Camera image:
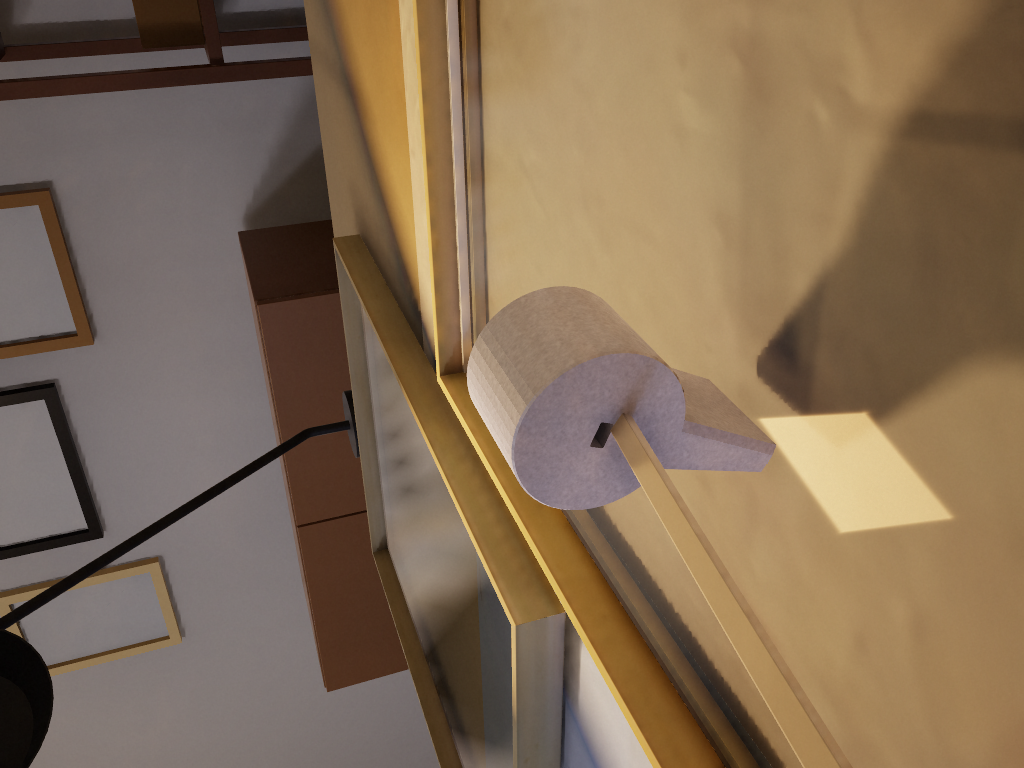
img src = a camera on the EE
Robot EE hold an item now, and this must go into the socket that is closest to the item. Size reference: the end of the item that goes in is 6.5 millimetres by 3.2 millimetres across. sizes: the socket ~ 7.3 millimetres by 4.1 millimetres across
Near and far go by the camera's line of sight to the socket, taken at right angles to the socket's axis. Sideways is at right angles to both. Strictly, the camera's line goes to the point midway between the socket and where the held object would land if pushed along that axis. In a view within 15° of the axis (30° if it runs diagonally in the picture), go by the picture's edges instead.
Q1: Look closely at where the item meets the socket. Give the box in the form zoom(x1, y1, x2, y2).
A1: zoom(580, 360, 720, 500)
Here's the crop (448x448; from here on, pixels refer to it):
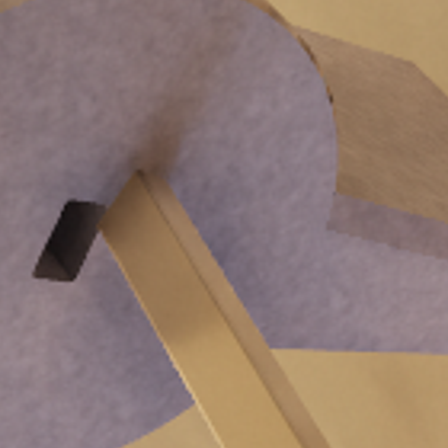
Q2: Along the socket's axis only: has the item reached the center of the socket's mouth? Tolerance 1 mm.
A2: yes
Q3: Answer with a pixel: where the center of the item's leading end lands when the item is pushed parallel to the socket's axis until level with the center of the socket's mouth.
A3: (129, 201)
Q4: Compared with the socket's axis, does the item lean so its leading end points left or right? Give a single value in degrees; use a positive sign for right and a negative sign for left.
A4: 4
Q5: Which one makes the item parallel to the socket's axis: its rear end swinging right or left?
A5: right
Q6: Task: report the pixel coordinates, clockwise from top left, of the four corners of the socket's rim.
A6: (67, 198), (111, 205), (73, 283), (30, 277)
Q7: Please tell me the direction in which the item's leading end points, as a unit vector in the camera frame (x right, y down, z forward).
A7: [-0.22, -0.48, 0.85]
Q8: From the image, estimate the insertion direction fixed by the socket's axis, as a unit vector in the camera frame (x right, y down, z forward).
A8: [-0.34, -0.51, 0.79]
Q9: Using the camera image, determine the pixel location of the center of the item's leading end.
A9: (132, 204)
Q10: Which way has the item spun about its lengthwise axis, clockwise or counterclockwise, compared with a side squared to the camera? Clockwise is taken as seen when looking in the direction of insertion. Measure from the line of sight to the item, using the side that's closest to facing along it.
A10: counterclockwise
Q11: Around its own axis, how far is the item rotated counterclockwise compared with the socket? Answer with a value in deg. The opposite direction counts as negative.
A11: -10
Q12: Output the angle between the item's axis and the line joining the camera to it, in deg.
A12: 38°
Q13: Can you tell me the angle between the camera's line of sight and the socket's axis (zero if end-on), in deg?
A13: 44°
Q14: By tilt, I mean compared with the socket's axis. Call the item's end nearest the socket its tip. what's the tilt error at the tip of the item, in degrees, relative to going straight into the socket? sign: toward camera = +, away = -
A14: -6°
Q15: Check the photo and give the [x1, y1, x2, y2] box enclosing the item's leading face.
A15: [95, 167, 169, 241]
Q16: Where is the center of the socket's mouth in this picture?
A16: (70, 241)
